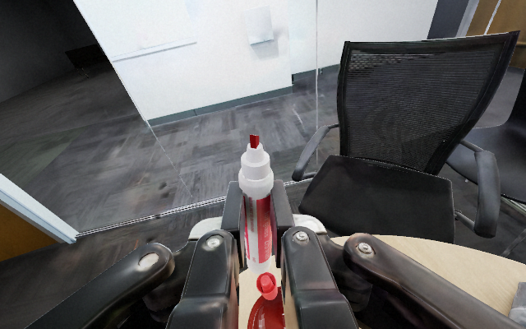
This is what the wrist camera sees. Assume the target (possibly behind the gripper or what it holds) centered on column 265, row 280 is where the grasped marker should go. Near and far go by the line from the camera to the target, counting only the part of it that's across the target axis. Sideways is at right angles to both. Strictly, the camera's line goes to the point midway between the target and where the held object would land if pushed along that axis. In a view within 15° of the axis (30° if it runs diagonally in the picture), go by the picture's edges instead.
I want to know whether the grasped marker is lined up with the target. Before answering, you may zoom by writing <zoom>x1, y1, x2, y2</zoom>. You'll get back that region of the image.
<zoom>210, 220, 310, 320</zoom>
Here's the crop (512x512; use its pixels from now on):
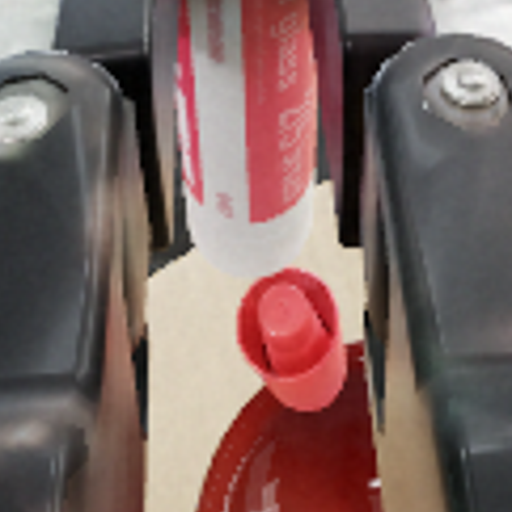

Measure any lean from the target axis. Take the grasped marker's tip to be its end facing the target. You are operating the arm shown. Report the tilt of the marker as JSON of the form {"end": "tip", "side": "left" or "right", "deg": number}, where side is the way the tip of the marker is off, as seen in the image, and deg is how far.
{"end": "tip", "side": "left", "deg": 9}

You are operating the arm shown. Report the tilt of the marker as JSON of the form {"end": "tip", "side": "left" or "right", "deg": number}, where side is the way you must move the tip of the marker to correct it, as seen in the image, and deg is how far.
{"end": "tip", "side": "right", "deg": 9}

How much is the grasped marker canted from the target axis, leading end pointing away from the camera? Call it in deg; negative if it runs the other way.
+4

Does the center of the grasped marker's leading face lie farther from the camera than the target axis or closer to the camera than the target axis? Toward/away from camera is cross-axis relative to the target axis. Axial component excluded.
closer

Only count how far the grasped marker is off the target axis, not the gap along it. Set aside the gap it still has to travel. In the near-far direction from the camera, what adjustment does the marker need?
Move it farther from the camera.

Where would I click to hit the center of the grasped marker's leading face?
[250, 217]

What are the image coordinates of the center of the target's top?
[281, 309]

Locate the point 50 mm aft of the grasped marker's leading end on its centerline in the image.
[243, 19]

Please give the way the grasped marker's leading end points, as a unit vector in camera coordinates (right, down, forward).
[0.01, 0.77, 0.64]

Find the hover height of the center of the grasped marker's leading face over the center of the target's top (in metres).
0.0406 m

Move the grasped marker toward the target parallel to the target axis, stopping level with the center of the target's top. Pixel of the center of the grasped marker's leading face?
[295, 326]

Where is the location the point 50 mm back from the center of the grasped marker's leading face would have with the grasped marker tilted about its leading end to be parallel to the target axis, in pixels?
[169, 22]

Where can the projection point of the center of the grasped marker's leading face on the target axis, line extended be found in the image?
[235, 199]

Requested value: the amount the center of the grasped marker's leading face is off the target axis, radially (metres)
0.0038 m
